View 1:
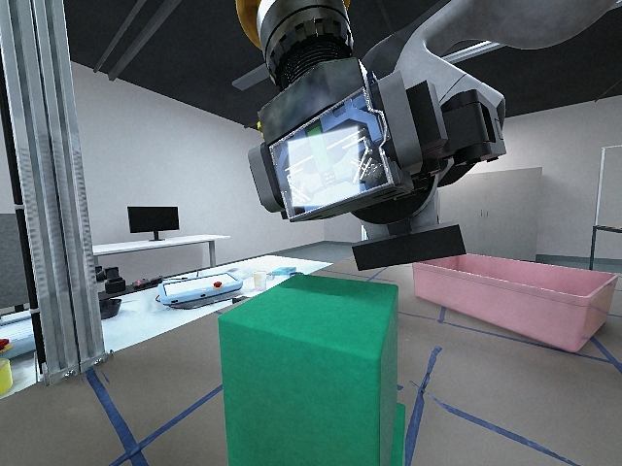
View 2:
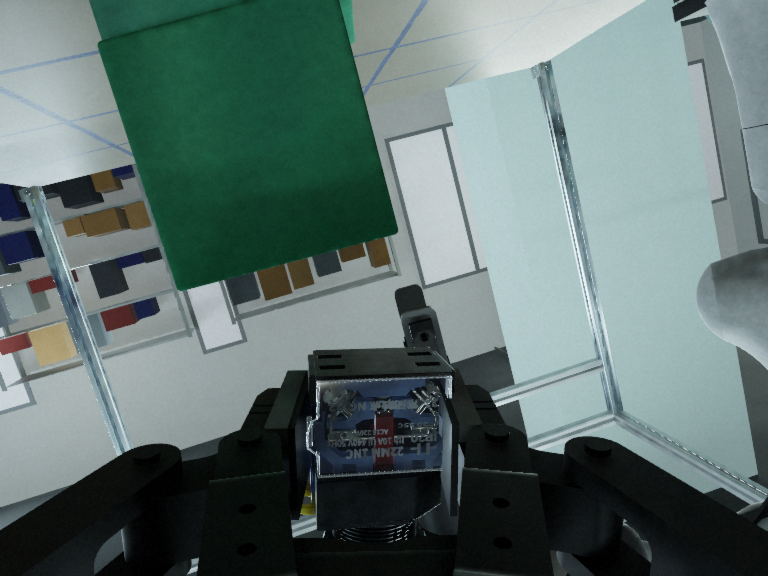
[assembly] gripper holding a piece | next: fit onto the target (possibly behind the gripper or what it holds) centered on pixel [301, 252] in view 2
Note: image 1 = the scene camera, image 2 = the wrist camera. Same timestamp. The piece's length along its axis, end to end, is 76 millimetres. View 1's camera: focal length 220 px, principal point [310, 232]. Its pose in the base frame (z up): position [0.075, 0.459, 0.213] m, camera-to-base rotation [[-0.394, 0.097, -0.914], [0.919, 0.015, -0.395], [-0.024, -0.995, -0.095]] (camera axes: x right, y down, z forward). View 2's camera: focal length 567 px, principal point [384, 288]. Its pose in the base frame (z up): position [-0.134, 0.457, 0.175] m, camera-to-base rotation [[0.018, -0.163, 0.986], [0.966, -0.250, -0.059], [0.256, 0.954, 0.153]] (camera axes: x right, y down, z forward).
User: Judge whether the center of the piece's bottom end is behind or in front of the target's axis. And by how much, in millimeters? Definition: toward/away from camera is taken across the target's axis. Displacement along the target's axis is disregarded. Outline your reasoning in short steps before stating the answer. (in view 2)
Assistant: View 2: leading end at [377, 360], target at [301, 252]
View 1: leading end at [351, 207], target at [321, 297]
Let g be the gap along the axis, d the offset away from view 2's camera, and s the offset to the right in view 2
s ≈ 10.9 mm
In view 2 it looks 31.2 mm out along the axis: 1.0 g - 0.06 d = 31.2
In view 1 it looks 10.4 mm across the axis (right is positive): -0.49 d + 0.87 s = 10.4
Solving: g = 31.1 mm, d = -1.9 mm
Answer: in front, 1.9 mm
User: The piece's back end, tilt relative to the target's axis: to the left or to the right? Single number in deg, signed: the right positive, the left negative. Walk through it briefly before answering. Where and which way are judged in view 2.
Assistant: Leading end at [377, 360]
30 mm back along its center line: [377, 472]
If it were straight, that would be at [407, 467]
The difference has a component of 30.4 px to the left
At about 3.85 px/mm, that's 30.4 / 3.85 = 7.9 mm
Its back end leans asin(7.9 / 30) = 15° that way, so its leading end points to the right
Answer: -15
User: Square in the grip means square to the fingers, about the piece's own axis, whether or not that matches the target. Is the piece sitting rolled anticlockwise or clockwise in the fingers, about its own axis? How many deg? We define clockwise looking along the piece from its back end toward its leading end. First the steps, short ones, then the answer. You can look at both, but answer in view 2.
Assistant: Across its leading end, its midline runs from [308, 362] to [445, 357]
Square in the fingers, that would run from [308, 360] to [446, 360]
So it's rolled about 7° clockwise
Answer: clockwise, 7°
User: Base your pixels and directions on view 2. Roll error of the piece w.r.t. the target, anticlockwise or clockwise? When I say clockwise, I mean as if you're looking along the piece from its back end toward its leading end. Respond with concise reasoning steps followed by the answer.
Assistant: Across its leading end, its midline runs from [308, 362] to [445, 357]
Matched to the target, that would run from [308, 360] to [446, 360]
So it's rolled about 7° clockwise
Answer: clockwise
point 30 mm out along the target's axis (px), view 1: [319, 211]
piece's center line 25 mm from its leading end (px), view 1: [332, 133]
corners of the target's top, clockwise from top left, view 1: [215, 315], [296, 272], [399, 284], [380, 358]
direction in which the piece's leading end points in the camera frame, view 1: [0.25, 0.97, -0.04]
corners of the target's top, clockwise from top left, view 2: [175, 293], [232, 265], [391, 223], [400, 233]
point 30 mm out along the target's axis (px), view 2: [334, 366]
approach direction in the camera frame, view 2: [-0.26, -0.95, -0.15]
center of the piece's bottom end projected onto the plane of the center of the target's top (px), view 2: [345, 241]
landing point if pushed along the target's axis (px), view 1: [352, 301]
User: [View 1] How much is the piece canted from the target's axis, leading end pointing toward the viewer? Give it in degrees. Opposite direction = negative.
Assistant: 6
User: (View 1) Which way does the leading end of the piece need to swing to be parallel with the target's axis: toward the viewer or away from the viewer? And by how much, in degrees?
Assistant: away, 6°
